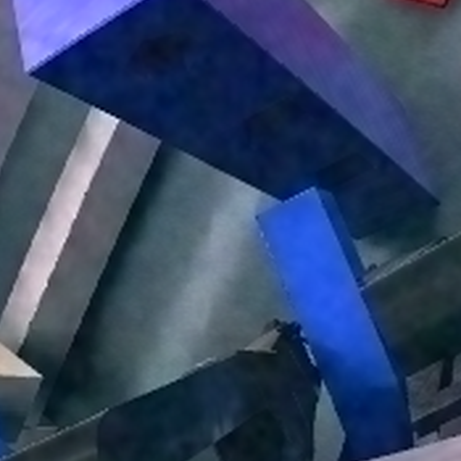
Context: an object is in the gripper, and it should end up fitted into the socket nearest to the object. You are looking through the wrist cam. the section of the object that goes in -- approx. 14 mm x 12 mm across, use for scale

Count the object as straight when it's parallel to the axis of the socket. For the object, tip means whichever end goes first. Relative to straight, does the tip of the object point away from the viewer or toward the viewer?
toward
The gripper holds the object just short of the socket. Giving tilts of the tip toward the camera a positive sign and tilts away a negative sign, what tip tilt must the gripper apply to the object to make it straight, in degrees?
-9°
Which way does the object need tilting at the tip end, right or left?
Right
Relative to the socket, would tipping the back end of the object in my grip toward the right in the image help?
No
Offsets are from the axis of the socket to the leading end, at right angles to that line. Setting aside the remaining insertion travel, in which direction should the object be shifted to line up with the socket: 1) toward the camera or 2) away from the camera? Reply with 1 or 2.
2
